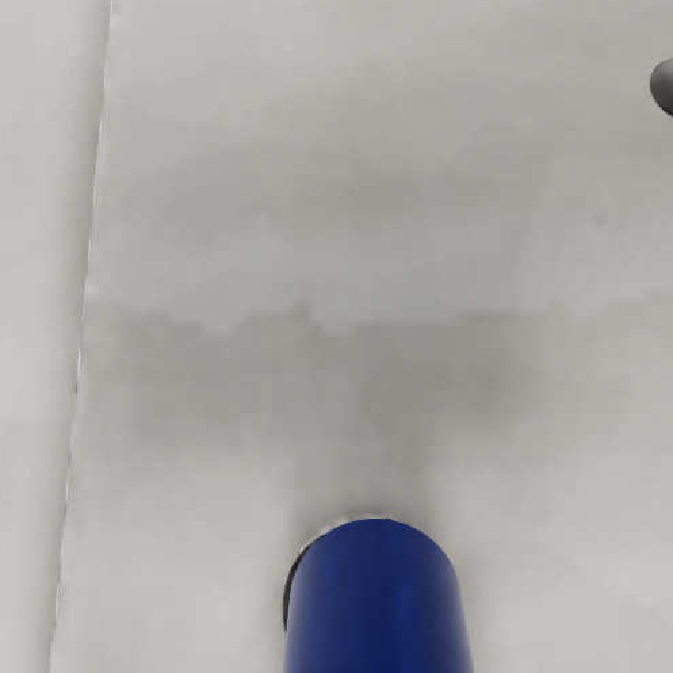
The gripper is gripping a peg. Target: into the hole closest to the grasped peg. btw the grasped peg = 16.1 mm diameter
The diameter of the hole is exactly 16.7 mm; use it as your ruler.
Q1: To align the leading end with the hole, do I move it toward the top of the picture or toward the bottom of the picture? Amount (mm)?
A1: 0.4 mm down
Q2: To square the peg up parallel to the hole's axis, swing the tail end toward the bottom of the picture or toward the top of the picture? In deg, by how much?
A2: 31 deg up
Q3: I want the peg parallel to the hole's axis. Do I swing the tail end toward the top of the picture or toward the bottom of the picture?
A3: Up
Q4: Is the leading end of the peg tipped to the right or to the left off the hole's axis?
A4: Right
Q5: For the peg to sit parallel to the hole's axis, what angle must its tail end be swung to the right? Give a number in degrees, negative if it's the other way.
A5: 4
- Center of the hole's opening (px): [366, 606]
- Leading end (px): [375, 600]
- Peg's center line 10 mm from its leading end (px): [377, 666]
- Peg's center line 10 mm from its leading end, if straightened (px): [386, 597]
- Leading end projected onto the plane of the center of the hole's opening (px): [367, 602]
